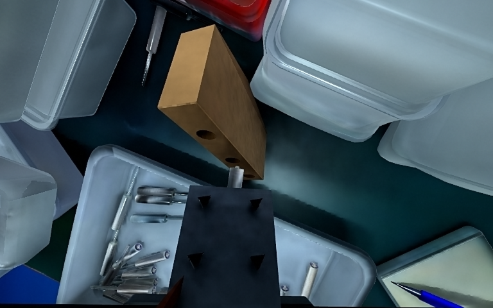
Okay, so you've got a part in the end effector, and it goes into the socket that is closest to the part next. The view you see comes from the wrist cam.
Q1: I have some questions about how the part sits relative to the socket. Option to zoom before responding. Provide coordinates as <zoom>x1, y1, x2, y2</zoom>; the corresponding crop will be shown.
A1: <zoom>190, 120, 290, 220</zoom>
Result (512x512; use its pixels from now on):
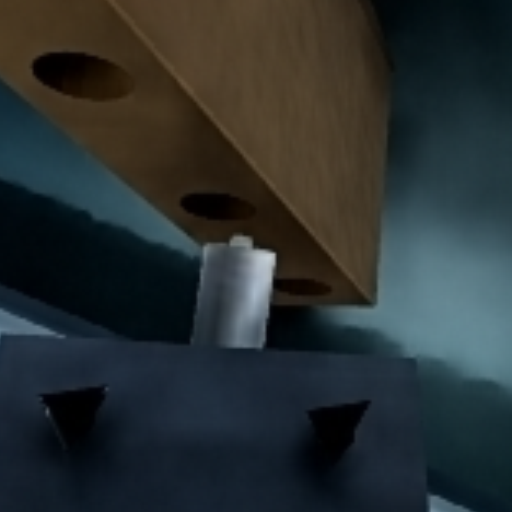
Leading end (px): (242, 235)
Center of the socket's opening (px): (218, 207)
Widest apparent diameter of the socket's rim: 78 px
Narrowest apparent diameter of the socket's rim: 26 px
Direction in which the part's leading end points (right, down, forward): [0.13, -0.98, 0.13]
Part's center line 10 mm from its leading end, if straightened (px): (234, 301)
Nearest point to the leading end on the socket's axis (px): (215, 222)
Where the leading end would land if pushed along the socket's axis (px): (244, 220)

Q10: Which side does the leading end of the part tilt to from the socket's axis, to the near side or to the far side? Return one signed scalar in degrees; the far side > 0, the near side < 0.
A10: -15

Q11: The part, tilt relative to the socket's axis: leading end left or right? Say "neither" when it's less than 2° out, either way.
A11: neither

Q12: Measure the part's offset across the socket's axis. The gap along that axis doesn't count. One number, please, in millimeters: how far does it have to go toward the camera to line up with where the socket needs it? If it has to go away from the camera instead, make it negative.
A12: +4.3 mm

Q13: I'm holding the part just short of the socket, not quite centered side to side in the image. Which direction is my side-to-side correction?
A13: Leftward.

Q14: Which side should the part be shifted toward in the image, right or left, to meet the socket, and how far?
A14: Left, 4.0 mm
